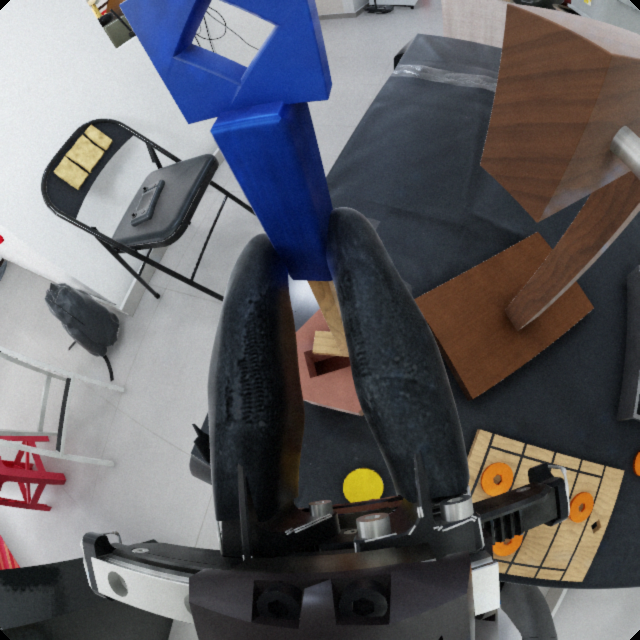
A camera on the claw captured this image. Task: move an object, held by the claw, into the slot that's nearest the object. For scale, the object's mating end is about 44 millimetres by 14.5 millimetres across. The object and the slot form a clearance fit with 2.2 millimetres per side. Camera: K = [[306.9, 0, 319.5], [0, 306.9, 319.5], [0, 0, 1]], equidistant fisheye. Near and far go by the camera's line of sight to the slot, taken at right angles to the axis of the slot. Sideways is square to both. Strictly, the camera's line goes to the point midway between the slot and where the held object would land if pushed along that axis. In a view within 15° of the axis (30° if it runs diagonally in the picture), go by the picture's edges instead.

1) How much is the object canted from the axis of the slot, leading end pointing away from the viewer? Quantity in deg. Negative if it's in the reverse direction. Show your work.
Leading end at [348, 345]
50 mm back along its center line: [339, 319]
If it were straight, that would be at [337, 317]
The difference has a component of 2.2 px toward the viewer
At about 1.87 px/mm, that's 2.2 / 1.87 = 1.2 mm
Its tail end leans asin(1.2 / 50) = 1° that way, so its leading end points away from the viewer
=> 1
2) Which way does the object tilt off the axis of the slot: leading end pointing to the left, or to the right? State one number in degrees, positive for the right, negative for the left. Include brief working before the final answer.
Leading end at [348, 345]
50 mm back along its center line: [339, 319]
If it were straight, that would be at [337, 317]
The difference has a component of 1.4 px to the right
At about 2.03 px/mm, that's 1.4 / 2.03 = 0.7 mm
Its tail end leans asin(0.7 / 50) = 1° that way, so its leading end points to the left
=> -1
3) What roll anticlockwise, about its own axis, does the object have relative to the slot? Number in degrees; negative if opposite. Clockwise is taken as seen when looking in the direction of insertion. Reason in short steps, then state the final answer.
Across its leading end, its midline runs from [315, 343] to [382, 348]
Matched to the slot, that would run from [316, 355] to [381, 335]
So it's rolled about 22° clockwise
=> -22
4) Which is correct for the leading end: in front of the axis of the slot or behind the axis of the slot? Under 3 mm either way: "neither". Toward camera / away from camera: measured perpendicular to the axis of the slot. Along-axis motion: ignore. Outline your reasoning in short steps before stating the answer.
Leading end at [348, 345], slot at [341, 354]
Gap along the axis ≈ 7.3 mm
Pushed straight in, it lands at [349, 348]
Its miss has a component of 1.4 px away from the viewer
Scale that way ≈ 1.43 px/mm
Offset = 1.4 / 1.43 = 1.0 mm
=> neither
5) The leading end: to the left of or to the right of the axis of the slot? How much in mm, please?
right, 6.8 mm
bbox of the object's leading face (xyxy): [313, 332, 383, 359]
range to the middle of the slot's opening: 20.5 cm
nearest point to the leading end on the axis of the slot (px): [339, 351]
